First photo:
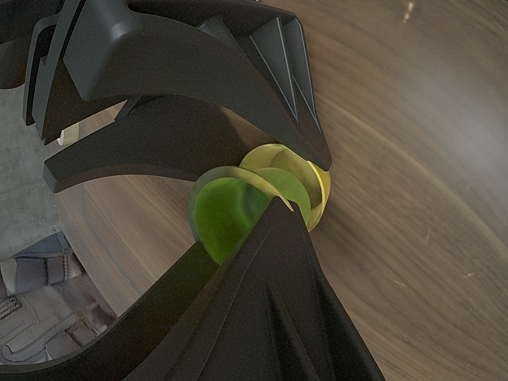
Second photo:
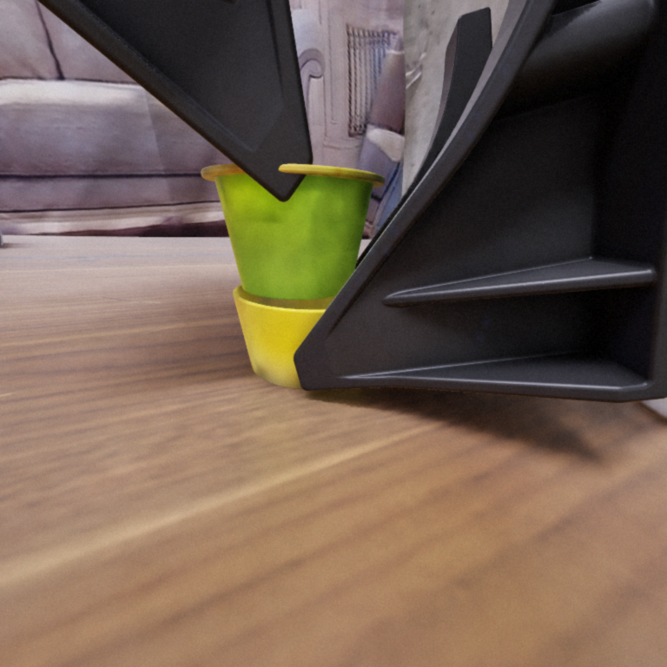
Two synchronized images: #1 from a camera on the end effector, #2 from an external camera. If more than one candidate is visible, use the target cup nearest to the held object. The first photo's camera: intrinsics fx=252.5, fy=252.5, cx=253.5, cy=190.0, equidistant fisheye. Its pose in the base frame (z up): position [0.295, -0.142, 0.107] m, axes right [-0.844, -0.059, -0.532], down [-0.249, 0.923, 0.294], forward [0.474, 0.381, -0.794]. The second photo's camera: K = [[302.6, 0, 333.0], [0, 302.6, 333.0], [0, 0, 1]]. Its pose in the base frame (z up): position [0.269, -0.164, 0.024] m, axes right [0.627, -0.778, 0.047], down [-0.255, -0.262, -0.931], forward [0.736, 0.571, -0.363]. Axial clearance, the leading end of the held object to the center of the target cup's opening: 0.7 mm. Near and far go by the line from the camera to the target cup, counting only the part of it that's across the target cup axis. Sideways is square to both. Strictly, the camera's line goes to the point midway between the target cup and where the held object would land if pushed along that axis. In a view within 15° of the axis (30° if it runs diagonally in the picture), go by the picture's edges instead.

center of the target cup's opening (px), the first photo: (276, 193)
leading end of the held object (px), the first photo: (275, 203)
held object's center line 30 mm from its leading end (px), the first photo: (244, 228)
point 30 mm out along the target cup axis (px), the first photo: (243, 215)
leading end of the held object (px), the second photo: (297, 285)
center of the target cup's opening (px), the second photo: (309, 290)
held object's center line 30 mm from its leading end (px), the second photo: (296, 195)
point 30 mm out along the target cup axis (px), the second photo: (310, 197)
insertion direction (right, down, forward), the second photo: [-0.05, 0.93, 0.36]
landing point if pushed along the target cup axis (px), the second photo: (297, 287)
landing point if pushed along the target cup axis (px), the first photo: (276, 203)
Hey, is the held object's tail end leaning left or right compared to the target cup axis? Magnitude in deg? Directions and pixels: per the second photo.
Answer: left, 1°
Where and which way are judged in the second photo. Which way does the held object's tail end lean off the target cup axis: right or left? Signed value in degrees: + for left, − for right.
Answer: 1
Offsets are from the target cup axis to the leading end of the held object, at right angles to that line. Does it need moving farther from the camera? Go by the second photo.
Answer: No.
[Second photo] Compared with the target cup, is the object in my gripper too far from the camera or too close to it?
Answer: It's too far from the camera.
